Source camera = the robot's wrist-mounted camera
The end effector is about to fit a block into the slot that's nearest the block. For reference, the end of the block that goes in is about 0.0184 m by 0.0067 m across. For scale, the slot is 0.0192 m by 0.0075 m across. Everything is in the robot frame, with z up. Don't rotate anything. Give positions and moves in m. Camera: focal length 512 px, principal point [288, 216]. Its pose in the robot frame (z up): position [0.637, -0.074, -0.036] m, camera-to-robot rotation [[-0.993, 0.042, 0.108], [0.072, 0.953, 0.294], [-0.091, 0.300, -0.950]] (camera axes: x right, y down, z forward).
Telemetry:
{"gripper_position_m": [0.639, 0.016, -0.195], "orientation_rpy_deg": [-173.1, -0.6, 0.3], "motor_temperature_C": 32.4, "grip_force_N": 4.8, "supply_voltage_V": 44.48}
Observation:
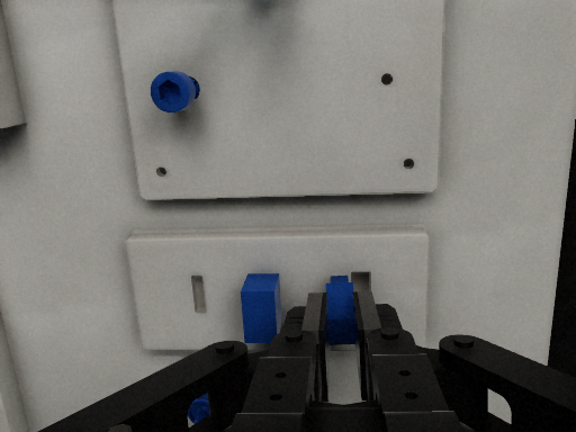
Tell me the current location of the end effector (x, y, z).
[0.639, 0.016, -0.195]
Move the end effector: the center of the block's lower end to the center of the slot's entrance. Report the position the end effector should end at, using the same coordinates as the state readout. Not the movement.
[0.631, 0.016, -0.198]
